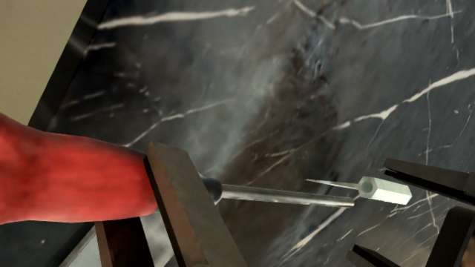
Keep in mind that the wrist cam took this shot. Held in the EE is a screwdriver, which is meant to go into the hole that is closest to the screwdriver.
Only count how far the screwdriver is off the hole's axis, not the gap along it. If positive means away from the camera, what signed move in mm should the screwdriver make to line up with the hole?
-1.4 mm

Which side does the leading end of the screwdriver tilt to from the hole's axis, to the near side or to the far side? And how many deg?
2.6° to the far side

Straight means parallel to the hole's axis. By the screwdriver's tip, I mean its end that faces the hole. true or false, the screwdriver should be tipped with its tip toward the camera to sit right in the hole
true

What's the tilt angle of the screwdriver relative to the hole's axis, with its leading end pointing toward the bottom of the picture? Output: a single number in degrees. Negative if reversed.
-1.9

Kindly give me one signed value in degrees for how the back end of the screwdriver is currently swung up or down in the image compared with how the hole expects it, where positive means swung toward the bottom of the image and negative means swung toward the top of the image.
+1.9°

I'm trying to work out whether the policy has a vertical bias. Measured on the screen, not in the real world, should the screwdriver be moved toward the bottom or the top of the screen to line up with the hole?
Top

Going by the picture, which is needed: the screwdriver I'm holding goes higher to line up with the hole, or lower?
higher
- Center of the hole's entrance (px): [366, 187]
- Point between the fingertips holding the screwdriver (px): [140, 186]
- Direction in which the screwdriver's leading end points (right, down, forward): [0.69, 0.16, 0.70]
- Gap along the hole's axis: 11.3 mm
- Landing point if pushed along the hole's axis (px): [361, 204]
